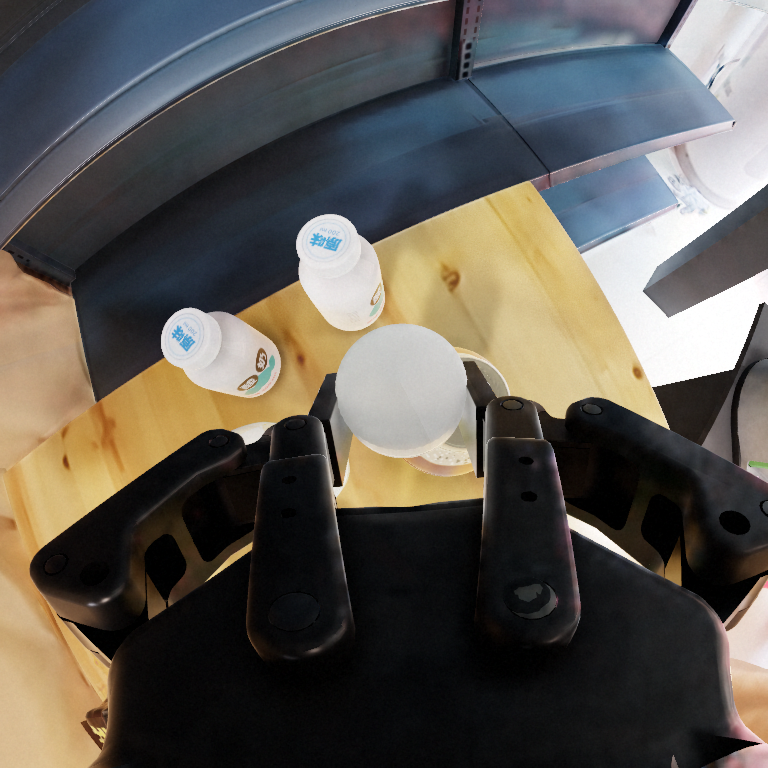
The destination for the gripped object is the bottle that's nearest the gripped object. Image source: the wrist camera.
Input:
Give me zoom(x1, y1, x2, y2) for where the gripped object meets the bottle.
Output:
zoom(240, 220, 570, 550)
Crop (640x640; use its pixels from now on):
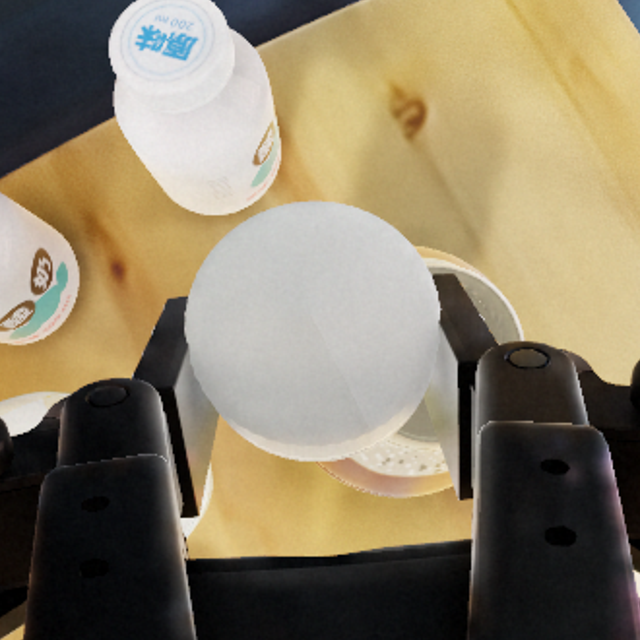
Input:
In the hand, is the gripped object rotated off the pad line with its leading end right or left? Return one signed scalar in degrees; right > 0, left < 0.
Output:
2
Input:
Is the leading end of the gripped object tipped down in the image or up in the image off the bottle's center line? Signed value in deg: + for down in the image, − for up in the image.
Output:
11
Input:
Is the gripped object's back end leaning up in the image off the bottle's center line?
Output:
Yes
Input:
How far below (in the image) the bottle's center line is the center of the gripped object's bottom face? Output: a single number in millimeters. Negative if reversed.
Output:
-1
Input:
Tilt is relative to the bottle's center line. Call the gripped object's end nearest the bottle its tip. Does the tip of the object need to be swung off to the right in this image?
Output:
No.
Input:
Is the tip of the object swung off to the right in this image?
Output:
Yes.
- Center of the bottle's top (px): (436, 354)
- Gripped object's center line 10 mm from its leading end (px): (313, 326)
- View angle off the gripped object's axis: 16°
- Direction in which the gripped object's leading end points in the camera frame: [0.10, 0.31, 0.94]
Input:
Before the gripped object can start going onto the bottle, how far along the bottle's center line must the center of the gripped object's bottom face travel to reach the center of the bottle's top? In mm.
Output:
Unclear from nearly end-on: probably 0 to 14 mm. A look from the side would help.
